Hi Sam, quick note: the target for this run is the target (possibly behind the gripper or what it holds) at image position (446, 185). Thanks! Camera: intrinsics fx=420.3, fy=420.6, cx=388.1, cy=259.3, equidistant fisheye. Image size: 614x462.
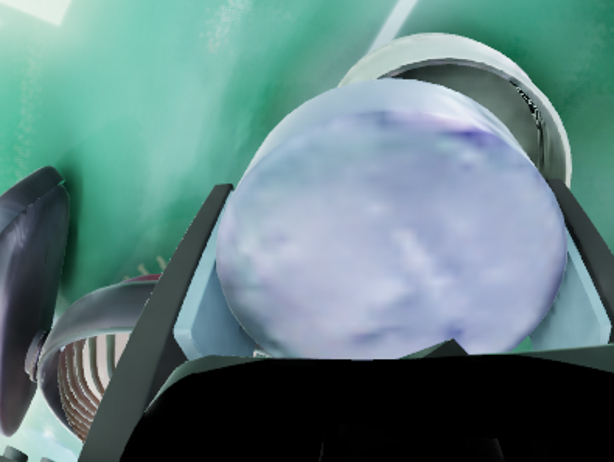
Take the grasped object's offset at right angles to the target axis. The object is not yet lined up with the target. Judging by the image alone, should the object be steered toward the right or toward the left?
Toward the right
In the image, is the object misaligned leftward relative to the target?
Yes
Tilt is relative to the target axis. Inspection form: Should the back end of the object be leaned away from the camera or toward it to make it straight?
The back end should be leaned 4° toward the camera.
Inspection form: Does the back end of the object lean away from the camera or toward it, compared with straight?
The back end leans 4° away from the camera.
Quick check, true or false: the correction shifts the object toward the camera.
True
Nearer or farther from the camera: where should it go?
nearer
